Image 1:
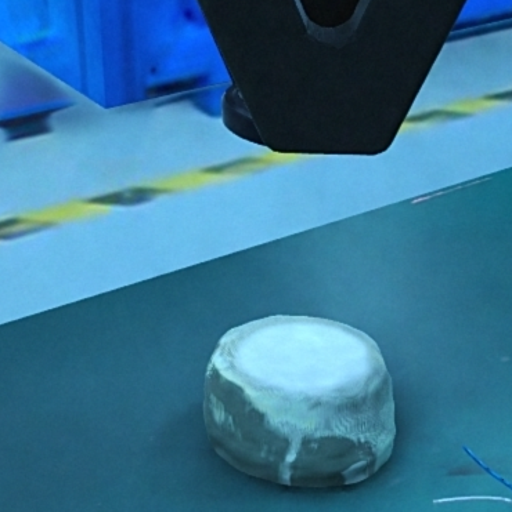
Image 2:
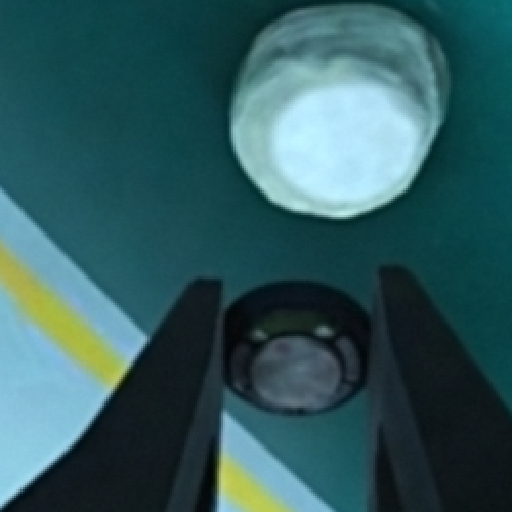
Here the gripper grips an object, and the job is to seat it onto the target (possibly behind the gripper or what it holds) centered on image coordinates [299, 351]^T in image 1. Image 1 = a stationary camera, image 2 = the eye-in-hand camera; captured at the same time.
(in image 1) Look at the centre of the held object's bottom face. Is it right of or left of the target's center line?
Left
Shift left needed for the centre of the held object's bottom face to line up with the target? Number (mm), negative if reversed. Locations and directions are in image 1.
-1.9
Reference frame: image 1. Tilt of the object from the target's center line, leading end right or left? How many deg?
Left, 3 degrees
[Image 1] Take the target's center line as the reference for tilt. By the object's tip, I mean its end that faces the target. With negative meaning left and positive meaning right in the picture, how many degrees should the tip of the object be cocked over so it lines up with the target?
3°
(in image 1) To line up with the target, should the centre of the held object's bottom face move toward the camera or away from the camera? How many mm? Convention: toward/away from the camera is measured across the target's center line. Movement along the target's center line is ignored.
Toward, 4.6 mm
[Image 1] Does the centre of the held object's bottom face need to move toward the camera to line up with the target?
Yes
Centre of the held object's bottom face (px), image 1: (287, 123)
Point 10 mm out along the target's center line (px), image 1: (300, 284)
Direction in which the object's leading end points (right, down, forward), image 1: [-0.17, 0.82, 0.55]
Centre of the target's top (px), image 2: (337, 149)
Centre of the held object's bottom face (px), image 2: (296, 341)
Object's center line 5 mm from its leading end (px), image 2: (295, 375)
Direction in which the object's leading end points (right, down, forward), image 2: [0.02, -0.42, 0.91]
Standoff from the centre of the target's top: 30.1 mm
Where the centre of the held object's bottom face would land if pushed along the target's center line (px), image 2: (297, 160)
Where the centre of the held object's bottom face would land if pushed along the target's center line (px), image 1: (285, 332)
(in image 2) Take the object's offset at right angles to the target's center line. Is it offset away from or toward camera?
Away
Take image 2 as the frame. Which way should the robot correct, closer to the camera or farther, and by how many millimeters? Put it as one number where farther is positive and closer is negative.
-1.5 mm
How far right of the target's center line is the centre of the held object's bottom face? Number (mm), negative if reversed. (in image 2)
-4.7
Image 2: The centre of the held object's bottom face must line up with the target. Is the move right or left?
Right
